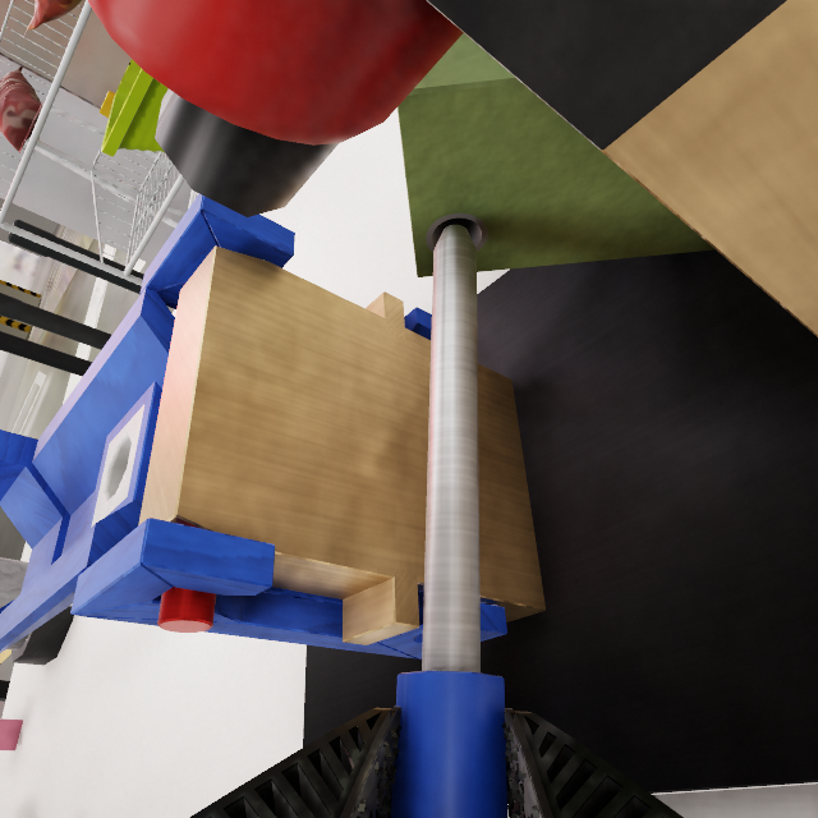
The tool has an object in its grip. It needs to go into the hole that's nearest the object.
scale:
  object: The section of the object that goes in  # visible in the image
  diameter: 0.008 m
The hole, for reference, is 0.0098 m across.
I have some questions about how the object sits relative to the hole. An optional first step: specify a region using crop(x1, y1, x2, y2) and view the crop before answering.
crop(350, 140, 550, 340)
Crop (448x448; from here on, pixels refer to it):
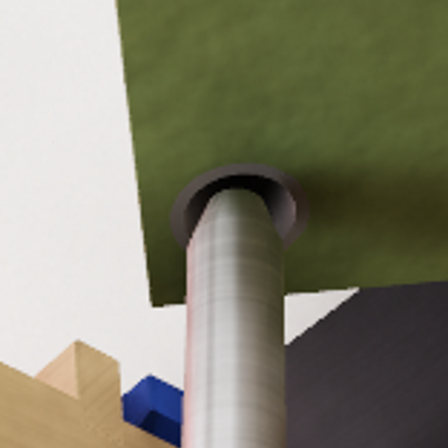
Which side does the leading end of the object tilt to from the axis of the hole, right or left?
Right
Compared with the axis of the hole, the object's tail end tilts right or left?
Left
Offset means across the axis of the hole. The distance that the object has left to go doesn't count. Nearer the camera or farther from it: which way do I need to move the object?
Farther from it.
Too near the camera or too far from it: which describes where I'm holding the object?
Too near the camera.
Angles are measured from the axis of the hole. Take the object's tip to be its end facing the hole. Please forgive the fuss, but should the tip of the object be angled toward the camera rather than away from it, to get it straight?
No
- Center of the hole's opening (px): (239, 216)
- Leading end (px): (236, 206)
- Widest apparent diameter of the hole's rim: 113 px
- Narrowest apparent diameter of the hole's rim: 82 px
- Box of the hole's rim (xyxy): [184, 174, 295, 256]
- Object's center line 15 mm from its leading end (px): (234, 348)
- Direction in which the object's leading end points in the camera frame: [0.04, -0.88, 0.47]
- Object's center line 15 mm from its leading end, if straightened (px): (250, 341)
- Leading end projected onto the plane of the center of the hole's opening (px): (233, 184)
